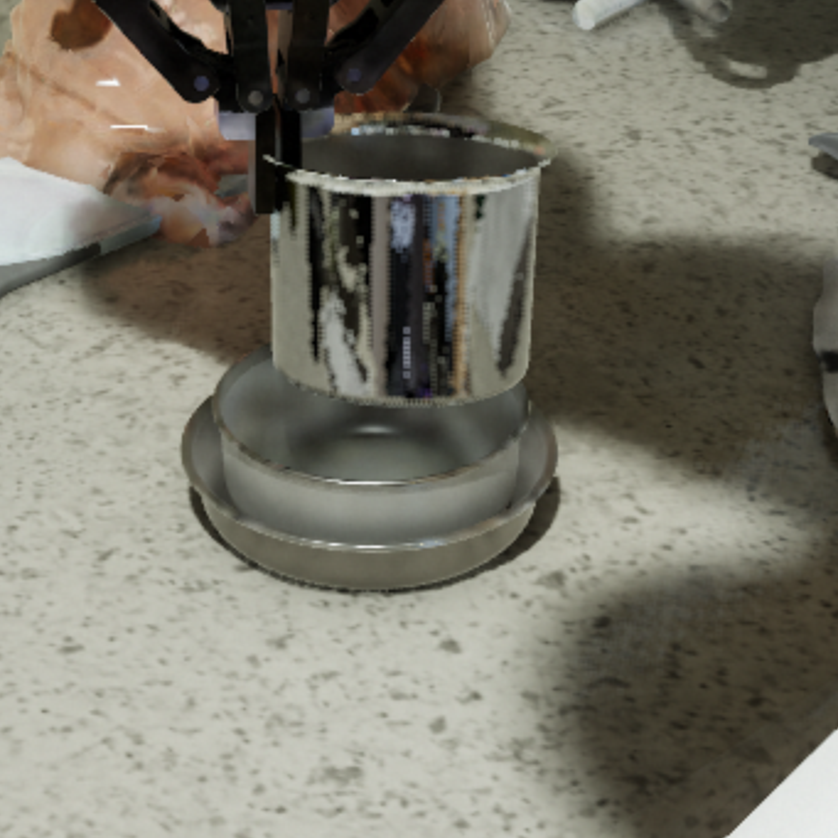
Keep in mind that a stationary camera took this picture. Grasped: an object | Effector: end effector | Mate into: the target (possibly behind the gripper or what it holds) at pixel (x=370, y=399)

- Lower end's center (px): x=400, y=368
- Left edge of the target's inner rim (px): x=219, y=396
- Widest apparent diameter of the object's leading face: 250 px
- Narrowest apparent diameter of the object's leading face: 79 px
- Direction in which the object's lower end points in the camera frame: [-0.02, 0.98, 0.21]
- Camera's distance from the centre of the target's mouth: 86.7 cm
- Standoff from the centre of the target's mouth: 9.8 mm
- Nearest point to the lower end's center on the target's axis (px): x=371, y=374
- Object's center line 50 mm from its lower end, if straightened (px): x=402, y=240
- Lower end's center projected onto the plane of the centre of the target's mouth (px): x=399, y=392
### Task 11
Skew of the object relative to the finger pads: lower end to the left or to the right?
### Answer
Left
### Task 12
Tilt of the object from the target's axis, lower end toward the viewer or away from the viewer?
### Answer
Toward
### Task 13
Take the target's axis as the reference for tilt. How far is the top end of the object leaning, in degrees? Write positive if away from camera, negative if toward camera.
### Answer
+11°
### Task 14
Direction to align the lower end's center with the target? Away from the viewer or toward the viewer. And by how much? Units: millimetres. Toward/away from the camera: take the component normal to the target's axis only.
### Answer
Toward, 4.9 mm
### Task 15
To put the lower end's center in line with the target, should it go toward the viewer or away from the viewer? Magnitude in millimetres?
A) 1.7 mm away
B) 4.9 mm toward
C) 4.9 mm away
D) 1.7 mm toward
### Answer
B
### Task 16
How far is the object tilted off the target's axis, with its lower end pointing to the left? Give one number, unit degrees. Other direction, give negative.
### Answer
0
